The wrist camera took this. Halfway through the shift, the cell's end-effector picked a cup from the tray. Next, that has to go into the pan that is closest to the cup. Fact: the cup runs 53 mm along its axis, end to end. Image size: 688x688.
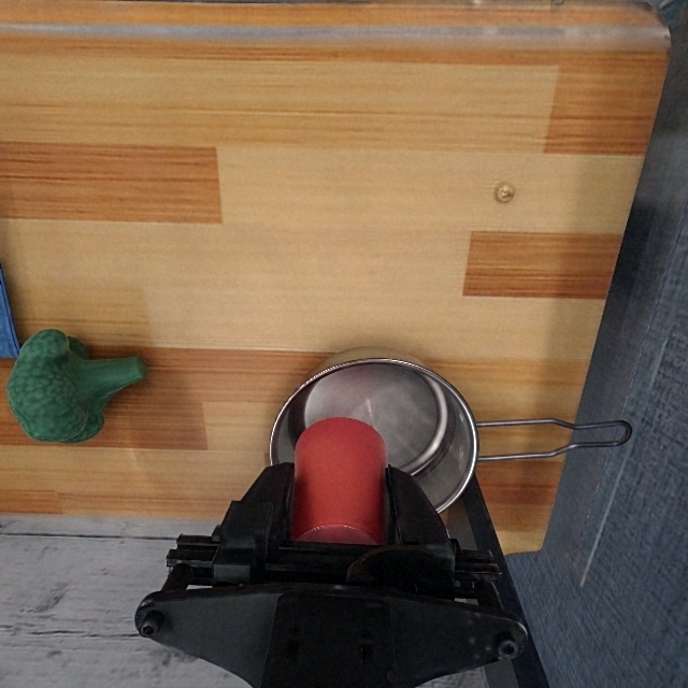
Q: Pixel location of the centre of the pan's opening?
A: (373, 452)
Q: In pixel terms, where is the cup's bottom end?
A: (341, 454)
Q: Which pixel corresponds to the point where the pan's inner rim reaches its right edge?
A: (471, 450)
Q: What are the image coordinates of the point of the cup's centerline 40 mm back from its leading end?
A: (337, 527)
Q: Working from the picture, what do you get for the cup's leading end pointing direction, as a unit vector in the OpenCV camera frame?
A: [0.03, -0.45, 0.90]
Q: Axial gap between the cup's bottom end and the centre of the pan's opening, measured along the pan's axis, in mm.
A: 2 mm
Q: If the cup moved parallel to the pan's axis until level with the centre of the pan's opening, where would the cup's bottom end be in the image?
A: (341, 452)
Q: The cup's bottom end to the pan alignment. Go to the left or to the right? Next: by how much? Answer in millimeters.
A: Right, 15 mm
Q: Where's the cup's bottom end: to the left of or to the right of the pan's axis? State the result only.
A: Left
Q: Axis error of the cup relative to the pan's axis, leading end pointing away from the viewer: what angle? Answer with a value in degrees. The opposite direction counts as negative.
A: -4
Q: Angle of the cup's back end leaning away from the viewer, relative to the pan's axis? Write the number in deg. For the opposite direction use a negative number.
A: +4
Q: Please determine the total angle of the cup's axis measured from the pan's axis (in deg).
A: 4°
